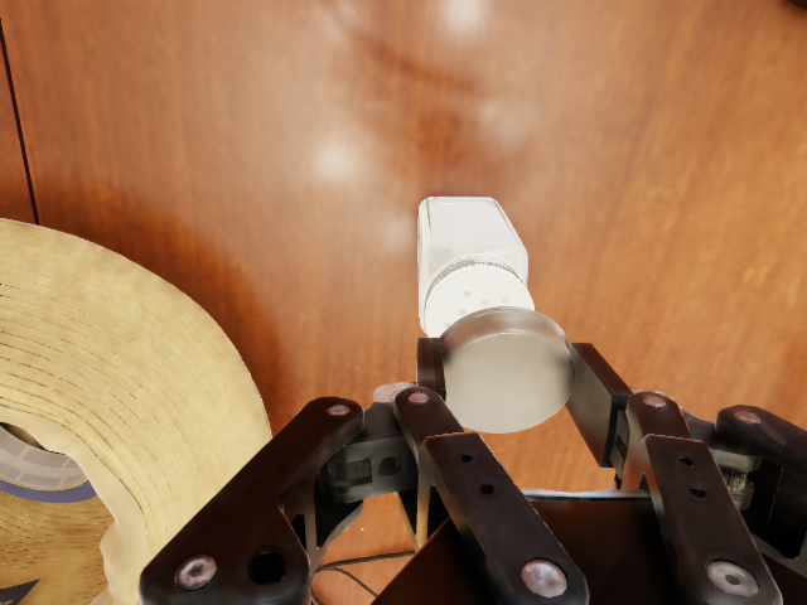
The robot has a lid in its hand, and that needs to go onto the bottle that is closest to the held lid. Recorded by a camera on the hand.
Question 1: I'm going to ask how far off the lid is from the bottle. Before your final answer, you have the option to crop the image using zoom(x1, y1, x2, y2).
zoom(380, 170, 650, 440)
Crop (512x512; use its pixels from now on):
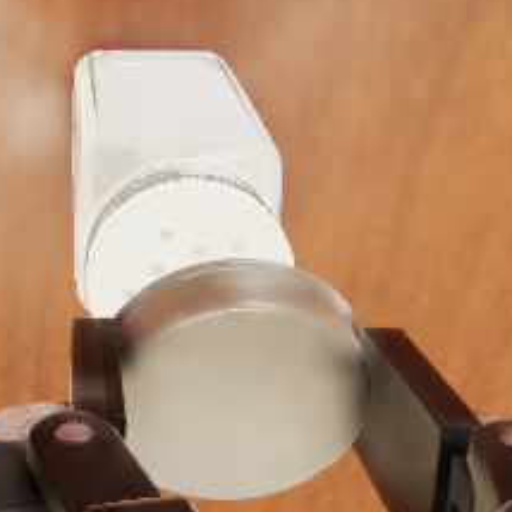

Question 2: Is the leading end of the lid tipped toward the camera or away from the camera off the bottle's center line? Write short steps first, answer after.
Leading end at (226,362)
10 mm back along its center line: (235,403)
If it were straight, that would be at (235,395)
The difference has a component of 8.5 px away from the camera
At about 5.19 px/mm, that's 8.5 / 5.19 = 1.6 mm
Its tail end leans asin(1.6 / 10) = 9° that way, so its leading end points toward the camera
Final answer: Toward

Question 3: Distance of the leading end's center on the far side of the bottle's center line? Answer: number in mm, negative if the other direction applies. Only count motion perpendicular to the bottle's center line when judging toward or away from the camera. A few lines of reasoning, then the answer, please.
Leading end at (226,362), bottle at (190,286)
Gap along the axis ≈ 22.7 mm
Pushed straight on, it lands at (209,301)
Its miss has a component of 19.2 px away from the camera
Scale that way ≈ 4.64 px/mm
Offset = 19.2 / 4.64 = 4.1 mm
Final answer: +4.1

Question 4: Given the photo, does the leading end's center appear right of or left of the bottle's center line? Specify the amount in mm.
Right, 2.5 mm
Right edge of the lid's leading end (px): (359,333)
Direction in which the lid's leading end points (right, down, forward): [0.00, -0.56, 0.83]
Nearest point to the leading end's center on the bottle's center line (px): (206,346)
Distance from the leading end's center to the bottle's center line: 4.9 mm
